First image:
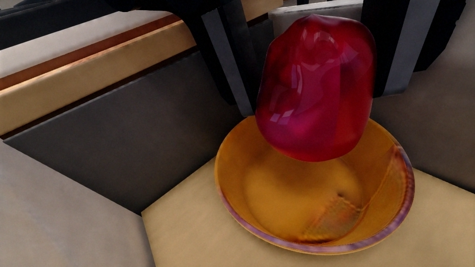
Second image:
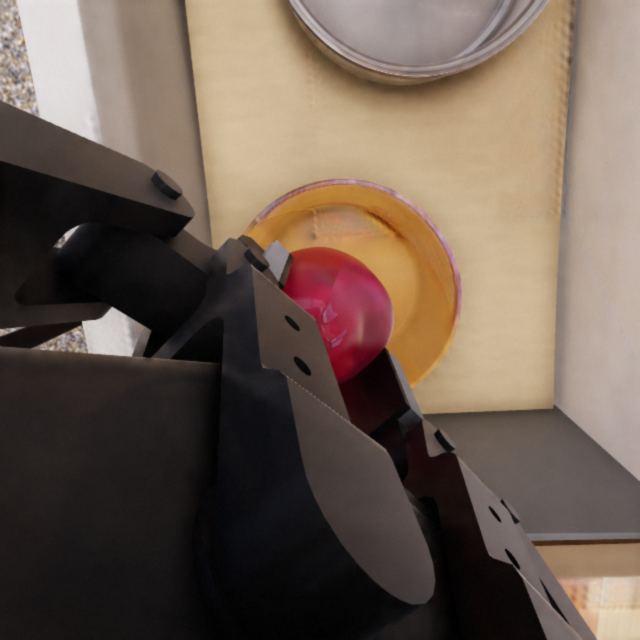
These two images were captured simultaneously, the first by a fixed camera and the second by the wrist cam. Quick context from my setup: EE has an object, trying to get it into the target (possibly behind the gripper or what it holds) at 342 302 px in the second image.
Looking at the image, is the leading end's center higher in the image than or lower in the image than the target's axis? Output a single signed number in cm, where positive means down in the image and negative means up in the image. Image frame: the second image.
0.07
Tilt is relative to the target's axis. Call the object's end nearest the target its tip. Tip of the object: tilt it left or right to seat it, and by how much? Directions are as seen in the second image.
Left by 5°
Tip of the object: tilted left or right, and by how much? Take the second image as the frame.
Right by 5°
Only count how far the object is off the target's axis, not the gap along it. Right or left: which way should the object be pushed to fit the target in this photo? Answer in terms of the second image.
It should be pushed to the right.
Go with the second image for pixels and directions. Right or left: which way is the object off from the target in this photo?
It's off to the left.
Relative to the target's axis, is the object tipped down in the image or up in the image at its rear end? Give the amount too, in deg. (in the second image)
0°
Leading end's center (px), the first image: (305, 126)
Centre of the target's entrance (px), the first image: (294, 150)
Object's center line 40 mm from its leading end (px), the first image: (316, 23)
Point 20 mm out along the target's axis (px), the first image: (293, 119)
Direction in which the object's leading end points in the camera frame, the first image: [0.19, 0.75, 0.63]
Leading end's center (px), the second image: (318, 310)
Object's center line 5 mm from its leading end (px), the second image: (316, 314)
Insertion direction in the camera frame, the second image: [0.04, -0.25, 0.97]
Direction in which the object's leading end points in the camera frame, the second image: [0.13, -0.25, 0.96]
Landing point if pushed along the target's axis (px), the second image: (319, 304)
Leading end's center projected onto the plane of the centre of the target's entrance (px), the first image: (304, 140)
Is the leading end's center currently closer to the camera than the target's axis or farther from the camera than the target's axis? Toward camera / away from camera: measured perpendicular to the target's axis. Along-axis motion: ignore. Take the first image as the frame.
Farther
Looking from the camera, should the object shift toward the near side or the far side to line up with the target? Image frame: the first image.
Near side
